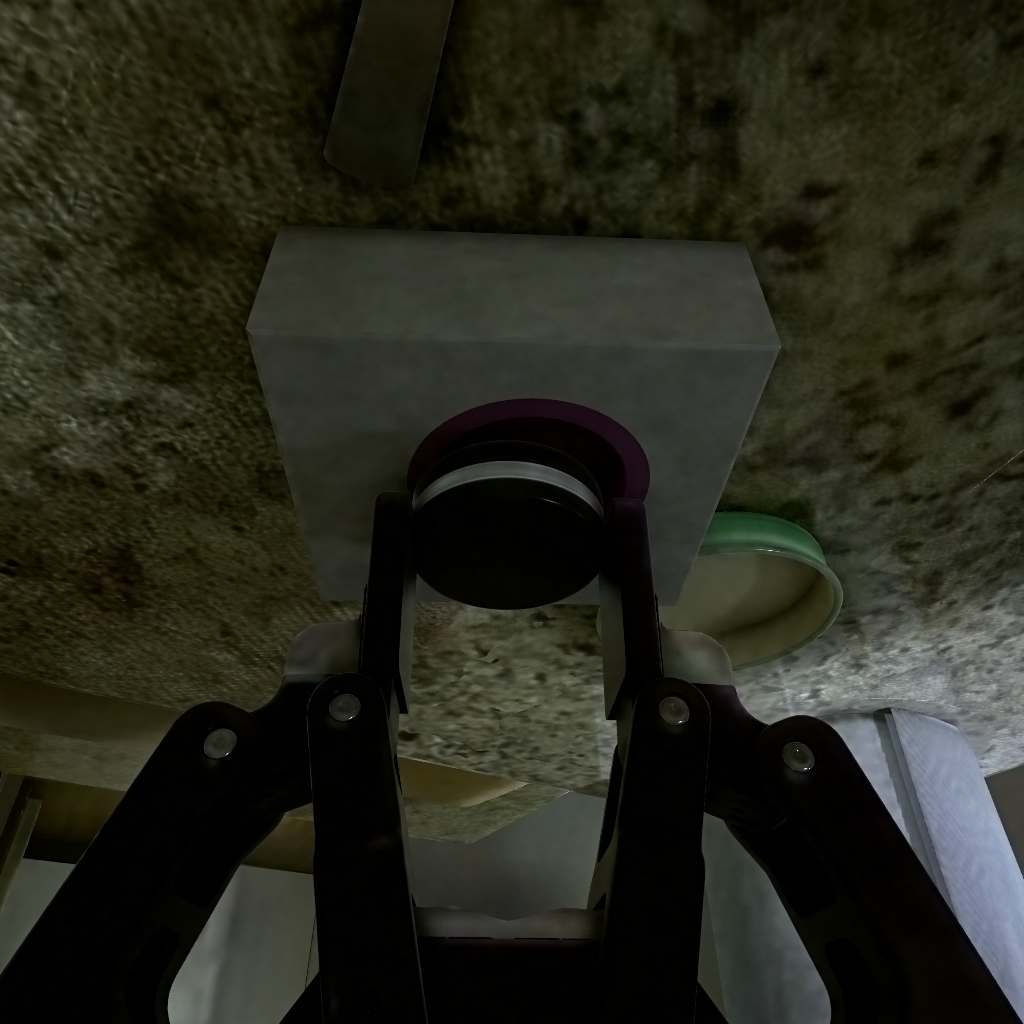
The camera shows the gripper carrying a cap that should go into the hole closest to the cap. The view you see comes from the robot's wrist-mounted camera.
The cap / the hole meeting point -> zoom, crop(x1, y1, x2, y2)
crop(320, 310, 720, 710)
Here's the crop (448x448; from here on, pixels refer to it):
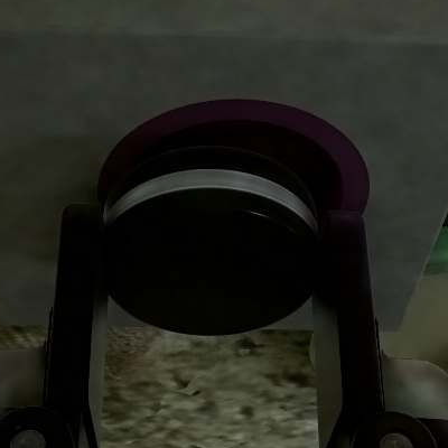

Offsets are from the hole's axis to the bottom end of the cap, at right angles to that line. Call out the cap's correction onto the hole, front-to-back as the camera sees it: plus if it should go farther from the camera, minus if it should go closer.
-2.6 mm

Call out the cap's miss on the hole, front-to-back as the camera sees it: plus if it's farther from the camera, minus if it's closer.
+2.6 mm
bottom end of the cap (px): (210, 218)
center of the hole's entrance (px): (233, 199)
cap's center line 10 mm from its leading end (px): (209, 260)
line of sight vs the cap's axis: 50°
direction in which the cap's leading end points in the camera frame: [0.00, -0.77, 0.64]
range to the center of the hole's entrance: 16.2 cm
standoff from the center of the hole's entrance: 2.4 mm
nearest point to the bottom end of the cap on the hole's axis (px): (233, 209)
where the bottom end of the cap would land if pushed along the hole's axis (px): (210, 208)
